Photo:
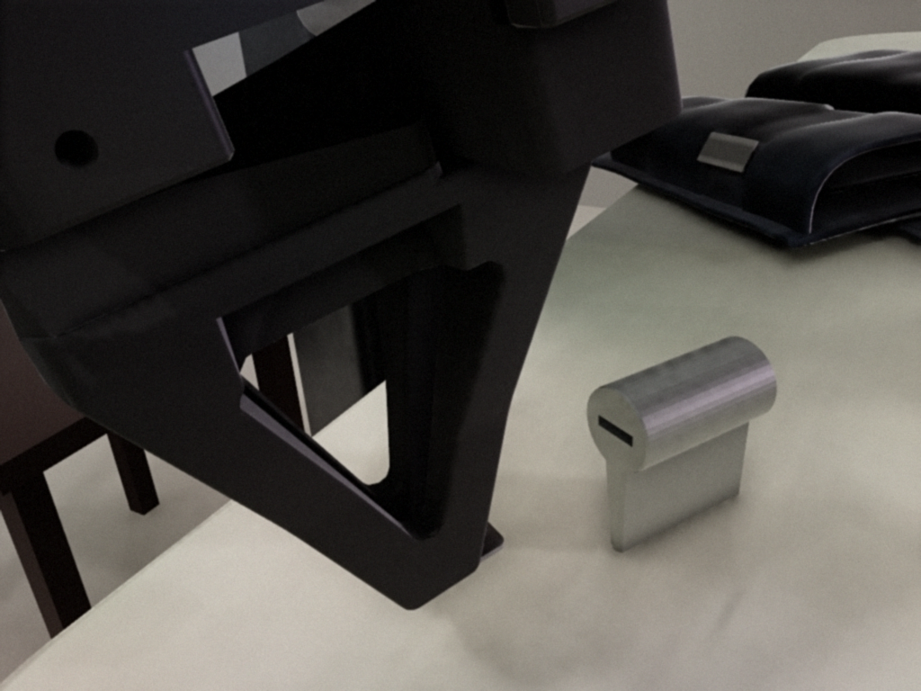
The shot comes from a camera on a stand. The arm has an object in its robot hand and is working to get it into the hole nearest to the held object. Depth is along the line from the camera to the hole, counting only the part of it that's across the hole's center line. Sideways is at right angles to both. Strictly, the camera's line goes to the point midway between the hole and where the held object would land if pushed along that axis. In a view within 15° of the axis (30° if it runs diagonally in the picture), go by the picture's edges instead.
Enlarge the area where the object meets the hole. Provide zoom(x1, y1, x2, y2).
zoom(440, 360, 670, 590)
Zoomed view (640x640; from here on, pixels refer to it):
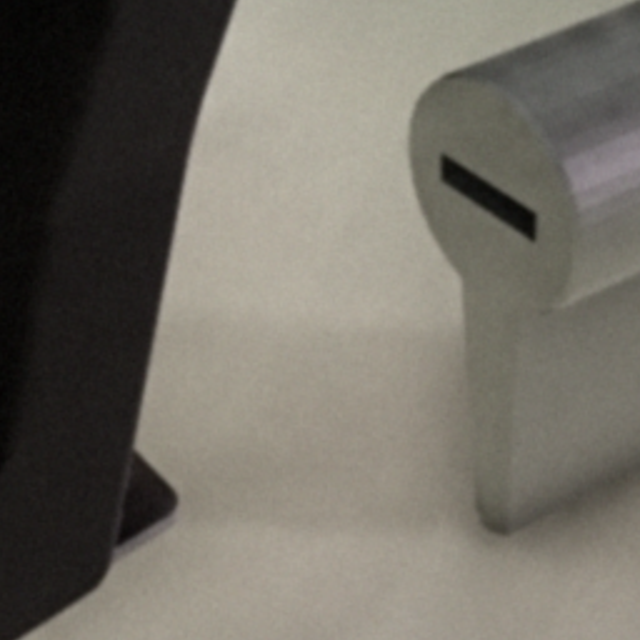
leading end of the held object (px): [149, 467]
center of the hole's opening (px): [487, 196]
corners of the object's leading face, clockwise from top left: [112, 417], [186, 504], [187, 518], [113, 431]
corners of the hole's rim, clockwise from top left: [441, 152], [536, 213], [535, 243], [441, 180]
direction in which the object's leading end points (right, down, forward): [0.84, -0.40, 0.37]
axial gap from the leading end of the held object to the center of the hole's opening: 28.3 mm
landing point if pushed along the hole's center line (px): [491, 313]
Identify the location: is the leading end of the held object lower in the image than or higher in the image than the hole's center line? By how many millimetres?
7.3 mm lower
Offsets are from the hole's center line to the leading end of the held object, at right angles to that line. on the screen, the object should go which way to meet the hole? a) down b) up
b
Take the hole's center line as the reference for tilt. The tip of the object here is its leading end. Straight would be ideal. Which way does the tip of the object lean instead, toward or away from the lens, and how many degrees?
Toward the lens, 5°
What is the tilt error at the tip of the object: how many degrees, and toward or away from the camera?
5° toward the camera
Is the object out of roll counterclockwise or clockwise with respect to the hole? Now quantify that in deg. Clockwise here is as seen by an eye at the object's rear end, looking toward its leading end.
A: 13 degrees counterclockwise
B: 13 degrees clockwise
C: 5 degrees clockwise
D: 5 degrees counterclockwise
B
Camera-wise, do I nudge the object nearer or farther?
nearer
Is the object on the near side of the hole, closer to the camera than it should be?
No
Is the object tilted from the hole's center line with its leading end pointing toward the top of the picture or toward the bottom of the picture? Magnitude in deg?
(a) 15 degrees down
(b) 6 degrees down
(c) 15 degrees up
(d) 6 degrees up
d
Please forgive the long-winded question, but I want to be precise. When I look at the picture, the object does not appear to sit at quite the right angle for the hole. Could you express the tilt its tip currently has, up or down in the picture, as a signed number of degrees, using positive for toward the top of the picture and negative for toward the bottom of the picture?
+6°
